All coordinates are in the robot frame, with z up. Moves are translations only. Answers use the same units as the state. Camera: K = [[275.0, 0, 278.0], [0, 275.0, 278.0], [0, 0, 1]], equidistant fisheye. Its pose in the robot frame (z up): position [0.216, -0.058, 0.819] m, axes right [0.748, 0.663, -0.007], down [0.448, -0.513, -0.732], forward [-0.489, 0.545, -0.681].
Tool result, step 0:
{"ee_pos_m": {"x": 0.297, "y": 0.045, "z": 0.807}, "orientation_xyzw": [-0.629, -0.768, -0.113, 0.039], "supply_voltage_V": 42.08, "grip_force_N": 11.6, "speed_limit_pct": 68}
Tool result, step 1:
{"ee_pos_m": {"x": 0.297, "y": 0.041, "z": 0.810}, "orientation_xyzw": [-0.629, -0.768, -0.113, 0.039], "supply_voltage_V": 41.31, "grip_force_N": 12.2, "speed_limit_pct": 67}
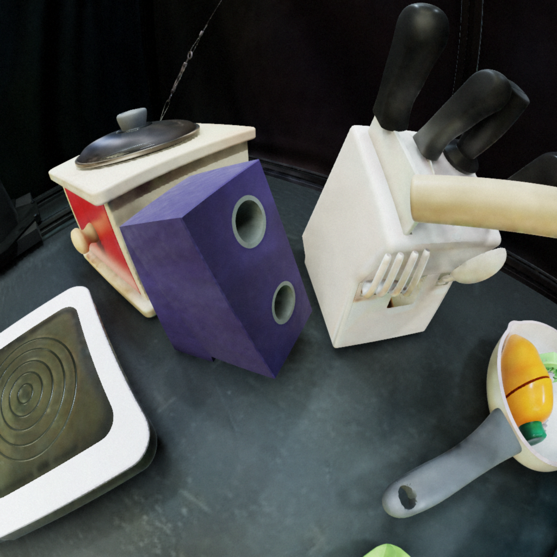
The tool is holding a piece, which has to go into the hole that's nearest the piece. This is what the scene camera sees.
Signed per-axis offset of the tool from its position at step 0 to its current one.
{"x": 0.000, "y": -0.004, "z": 0.003}
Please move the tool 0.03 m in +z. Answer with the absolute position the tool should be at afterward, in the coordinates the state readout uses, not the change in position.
{"x": 0.297, "y": 0.041, "z": 0.840}
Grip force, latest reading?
12.2 N
